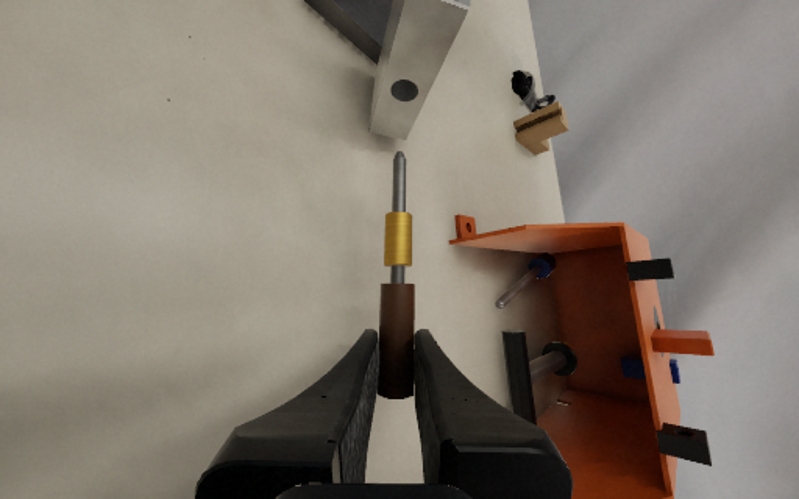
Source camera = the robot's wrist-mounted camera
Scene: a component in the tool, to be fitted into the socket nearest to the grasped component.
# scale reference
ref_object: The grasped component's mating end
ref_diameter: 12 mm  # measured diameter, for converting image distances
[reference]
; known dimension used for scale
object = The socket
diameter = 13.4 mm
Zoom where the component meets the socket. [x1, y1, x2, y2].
[290, 60, 510, 280]
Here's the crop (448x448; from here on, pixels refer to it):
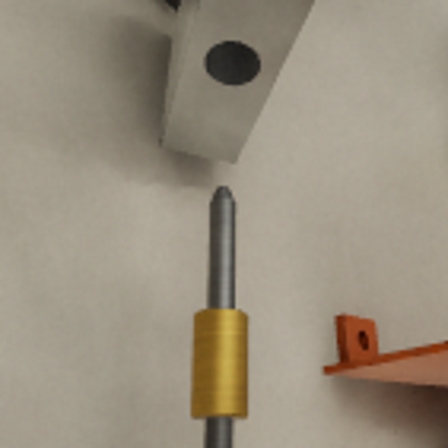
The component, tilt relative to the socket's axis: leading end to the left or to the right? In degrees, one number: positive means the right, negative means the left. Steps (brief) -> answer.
Leading end at [223, 188]
50 mm back along its center line: [219, 411]
If it were straight, that would be at [205, 405]
The difference has a component of 14.3 px to the right
At about 4.92 px/mm, that's 14.3 / 4.92 = 2.9 mm
Its rear end leans asin(2.9 / 50) = 3° that way, so its leading end points to the left
=> -3
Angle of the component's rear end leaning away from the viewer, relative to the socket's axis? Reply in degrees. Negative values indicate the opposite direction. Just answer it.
6
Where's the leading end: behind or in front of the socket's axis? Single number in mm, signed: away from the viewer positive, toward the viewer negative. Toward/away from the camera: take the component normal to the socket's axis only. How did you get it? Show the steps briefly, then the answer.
Leading end at [223, 188], socket at [232, 64]
Gap along the axis ≈ 34.1 mm
Pushed straight in, it lands at [233, 64]
Its miss has a component of 0.1 px away from the viewer
Scale that way ≈ 3.33 px/mm
Offset = 0.1 / 3.33 = 0.0 mm
=> 0.0
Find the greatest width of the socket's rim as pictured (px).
56 px
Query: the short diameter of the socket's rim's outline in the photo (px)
44 px
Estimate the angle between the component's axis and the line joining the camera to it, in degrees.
62 degrees
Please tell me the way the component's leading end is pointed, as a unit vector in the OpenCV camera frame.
[0.02, -0.99, 0.16]
